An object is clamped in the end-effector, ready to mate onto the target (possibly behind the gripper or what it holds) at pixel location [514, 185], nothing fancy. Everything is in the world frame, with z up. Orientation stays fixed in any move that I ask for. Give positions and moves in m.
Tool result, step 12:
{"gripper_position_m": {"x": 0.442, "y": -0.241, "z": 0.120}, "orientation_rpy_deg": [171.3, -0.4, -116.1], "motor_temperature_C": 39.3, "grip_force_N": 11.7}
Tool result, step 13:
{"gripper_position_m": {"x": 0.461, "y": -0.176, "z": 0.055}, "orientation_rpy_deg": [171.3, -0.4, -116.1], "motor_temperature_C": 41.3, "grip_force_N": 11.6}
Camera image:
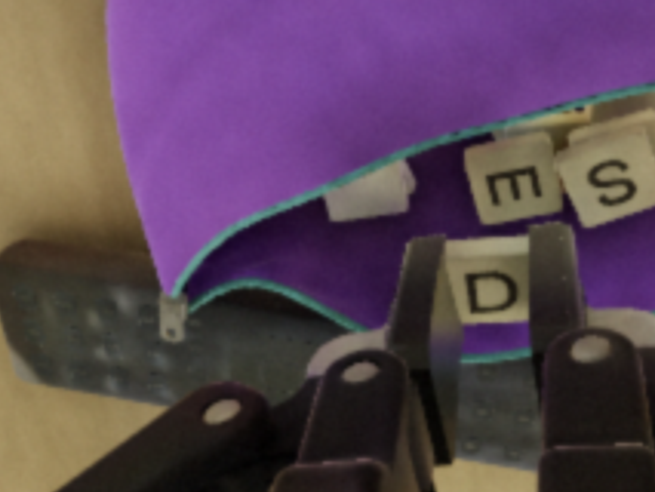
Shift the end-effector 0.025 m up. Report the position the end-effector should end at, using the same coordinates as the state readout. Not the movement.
{"x": 0.461, "y": -0.176, "z": 0.080}

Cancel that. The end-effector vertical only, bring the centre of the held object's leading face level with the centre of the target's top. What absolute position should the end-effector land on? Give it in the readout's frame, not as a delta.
{"x": 0.461, "y": -0.176, "z": 0.021}

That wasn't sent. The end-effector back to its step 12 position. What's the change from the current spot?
{"x": -0.019, "y": -0.065, "z": 0.065}
